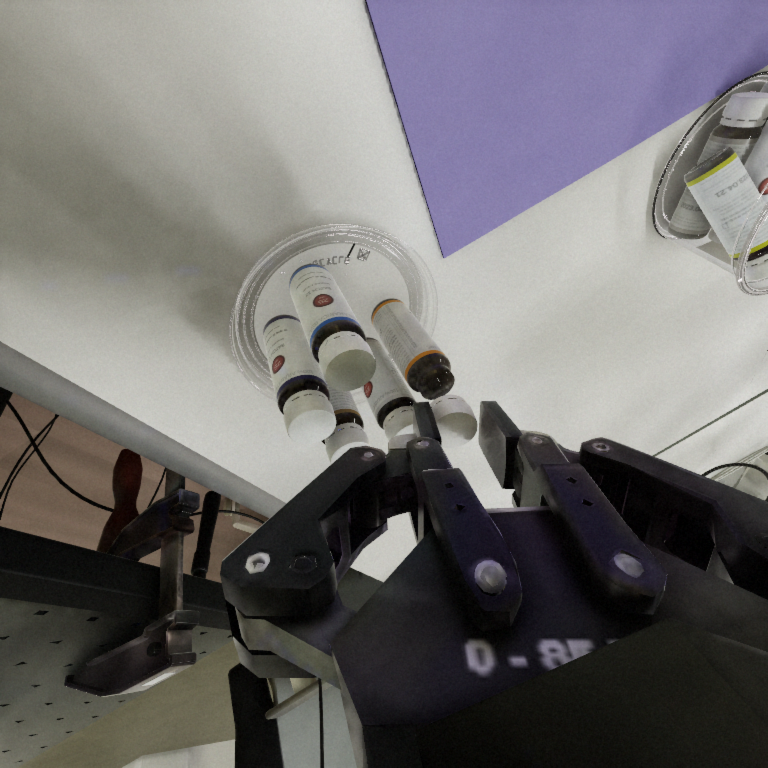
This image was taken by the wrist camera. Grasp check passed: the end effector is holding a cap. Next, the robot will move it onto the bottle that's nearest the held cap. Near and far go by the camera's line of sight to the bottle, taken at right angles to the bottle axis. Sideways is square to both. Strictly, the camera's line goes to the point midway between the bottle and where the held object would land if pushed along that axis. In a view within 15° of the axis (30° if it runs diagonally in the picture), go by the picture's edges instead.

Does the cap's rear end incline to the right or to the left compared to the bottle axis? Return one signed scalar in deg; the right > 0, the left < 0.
-7.9
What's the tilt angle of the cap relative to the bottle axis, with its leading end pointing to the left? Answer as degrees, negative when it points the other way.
-7.9
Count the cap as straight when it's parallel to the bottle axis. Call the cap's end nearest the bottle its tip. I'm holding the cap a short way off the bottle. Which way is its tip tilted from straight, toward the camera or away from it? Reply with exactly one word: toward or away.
away
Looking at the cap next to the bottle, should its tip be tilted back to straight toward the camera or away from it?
Its tip should be tilted back toward the camera.
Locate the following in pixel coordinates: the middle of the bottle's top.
(438, 386)
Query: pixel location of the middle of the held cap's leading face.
(446, 412)
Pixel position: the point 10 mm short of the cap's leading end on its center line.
(452, 425)
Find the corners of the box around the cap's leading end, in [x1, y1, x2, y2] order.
[425, 394, 468, 428]
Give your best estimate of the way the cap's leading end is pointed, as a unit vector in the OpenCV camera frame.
[-0.11, -0.56, 0.82]
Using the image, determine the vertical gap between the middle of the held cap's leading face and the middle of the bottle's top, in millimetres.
14 mm
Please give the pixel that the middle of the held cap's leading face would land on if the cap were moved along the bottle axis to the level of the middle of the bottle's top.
(433, 392)
